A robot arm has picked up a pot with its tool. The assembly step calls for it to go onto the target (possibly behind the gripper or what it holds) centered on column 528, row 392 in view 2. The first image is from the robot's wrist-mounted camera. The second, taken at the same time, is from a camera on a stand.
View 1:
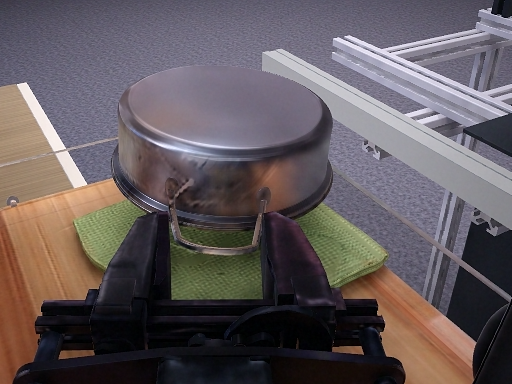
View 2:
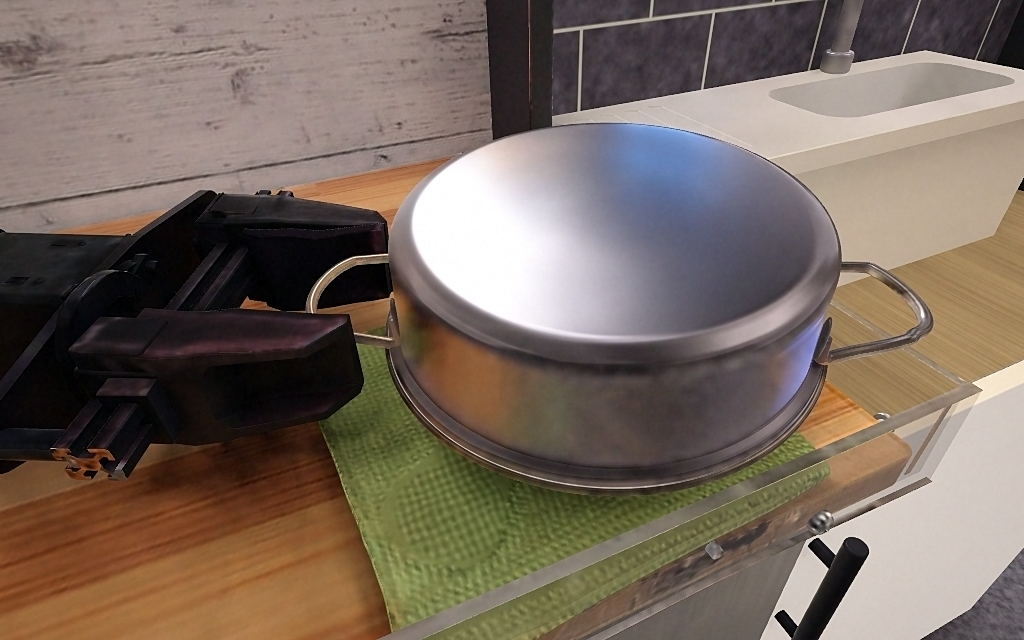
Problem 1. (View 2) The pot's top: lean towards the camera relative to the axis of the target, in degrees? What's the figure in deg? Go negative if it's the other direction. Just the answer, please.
5
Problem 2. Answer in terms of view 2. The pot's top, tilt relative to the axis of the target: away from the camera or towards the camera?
towards
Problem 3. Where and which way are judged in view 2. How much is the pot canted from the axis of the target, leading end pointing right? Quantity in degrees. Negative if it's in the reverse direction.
1
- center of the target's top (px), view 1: (223, 233)
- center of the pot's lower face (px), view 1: (222, 163)
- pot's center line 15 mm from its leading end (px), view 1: (224, 133)
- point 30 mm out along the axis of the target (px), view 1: (221, 175)
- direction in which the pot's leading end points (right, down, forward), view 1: [-0.09, 0.83, 0.55]
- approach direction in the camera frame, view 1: [0.00, 0.84, 0.55]
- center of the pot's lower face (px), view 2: (595, 314)
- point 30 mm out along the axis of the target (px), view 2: (525, 299)
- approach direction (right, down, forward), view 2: [0.04, 0.80, 0.60]
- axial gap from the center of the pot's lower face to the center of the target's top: 26 mm
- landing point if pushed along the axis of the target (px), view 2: (590, 394)
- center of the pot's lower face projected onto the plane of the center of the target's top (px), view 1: (224, 212)
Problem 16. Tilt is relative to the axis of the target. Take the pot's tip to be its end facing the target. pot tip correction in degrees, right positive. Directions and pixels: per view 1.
5
